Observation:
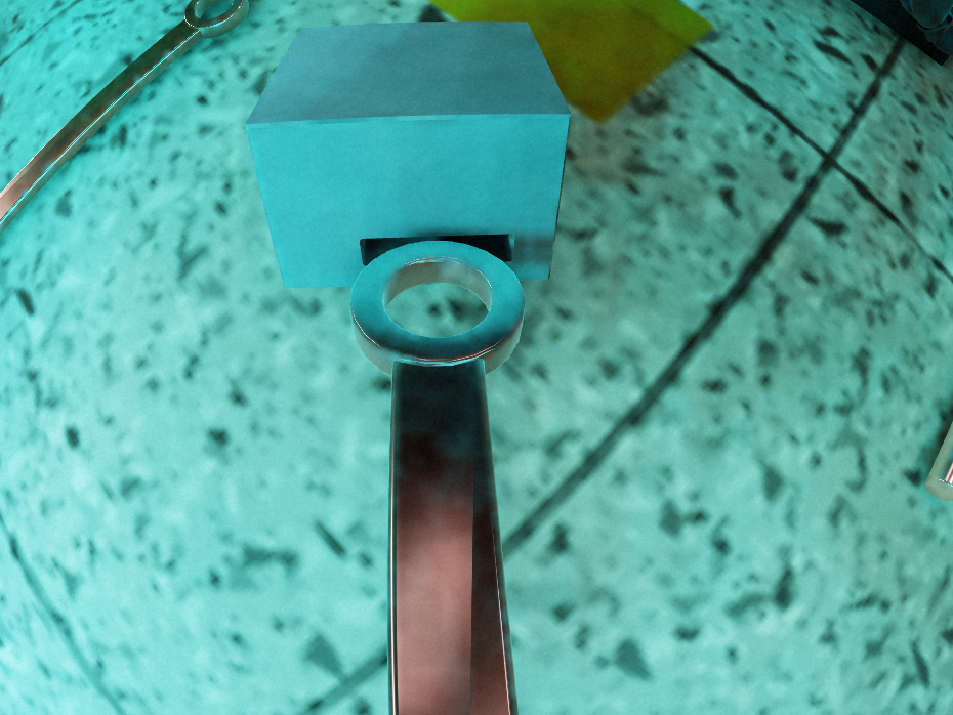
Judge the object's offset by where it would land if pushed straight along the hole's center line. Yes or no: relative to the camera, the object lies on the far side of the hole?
No
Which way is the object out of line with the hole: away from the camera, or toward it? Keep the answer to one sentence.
It is out of line toward the camera.
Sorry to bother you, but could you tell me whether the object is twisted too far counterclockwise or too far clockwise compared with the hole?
Clockwise
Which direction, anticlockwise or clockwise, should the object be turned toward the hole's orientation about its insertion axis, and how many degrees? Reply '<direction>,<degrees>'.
anticlockwise,1.6
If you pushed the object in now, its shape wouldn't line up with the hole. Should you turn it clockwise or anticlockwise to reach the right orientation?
Turn it anticlockwise.
